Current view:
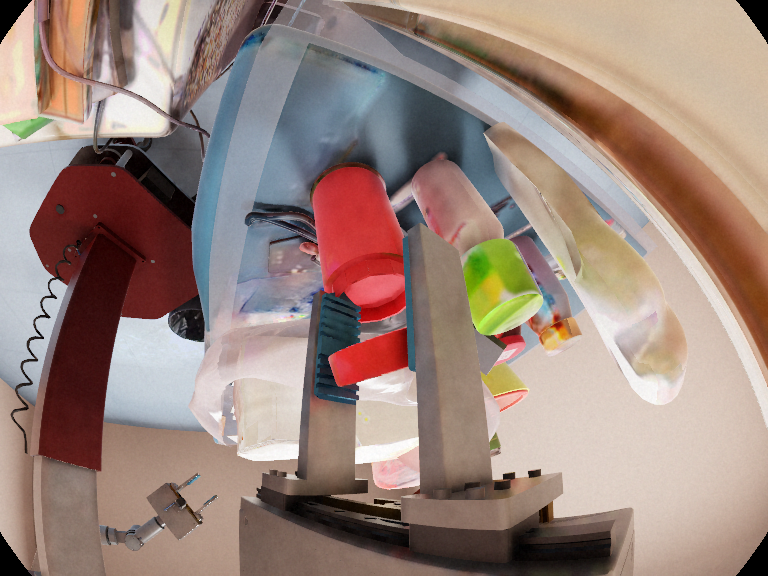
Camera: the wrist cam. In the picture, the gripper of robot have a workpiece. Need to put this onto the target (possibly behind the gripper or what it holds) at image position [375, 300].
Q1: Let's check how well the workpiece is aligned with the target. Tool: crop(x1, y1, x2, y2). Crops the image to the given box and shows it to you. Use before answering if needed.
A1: crop(260, 140, 520, 400)
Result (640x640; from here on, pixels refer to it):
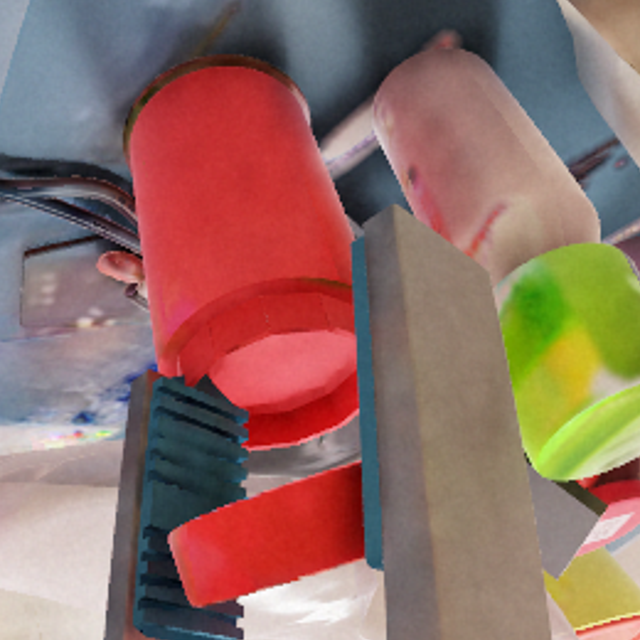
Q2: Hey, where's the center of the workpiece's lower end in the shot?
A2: (315, 489)
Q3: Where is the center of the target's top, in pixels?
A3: (285, 394)
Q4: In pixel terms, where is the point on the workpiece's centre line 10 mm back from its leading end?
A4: (335, 551)
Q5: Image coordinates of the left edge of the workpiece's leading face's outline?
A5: (169, 534)
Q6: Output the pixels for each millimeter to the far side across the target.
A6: 2.8
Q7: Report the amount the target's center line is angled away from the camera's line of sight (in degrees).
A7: 57°
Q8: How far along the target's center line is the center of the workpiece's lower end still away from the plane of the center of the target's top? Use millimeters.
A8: 31.1 mm
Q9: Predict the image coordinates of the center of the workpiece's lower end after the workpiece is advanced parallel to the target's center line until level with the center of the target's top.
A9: (273, 334)
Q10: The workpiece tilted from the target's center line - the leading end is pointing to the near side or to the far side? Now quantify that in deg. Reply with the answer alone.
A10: Near side, 21°
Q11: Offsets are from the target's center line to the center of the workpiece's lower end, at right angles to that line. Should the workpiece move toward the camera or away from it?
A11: away
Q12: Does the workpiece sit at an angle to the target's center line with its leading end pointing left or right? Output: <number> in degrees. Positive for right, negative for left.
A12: -3
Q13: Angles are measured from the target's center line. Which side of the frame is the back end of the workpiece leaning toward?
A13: Right
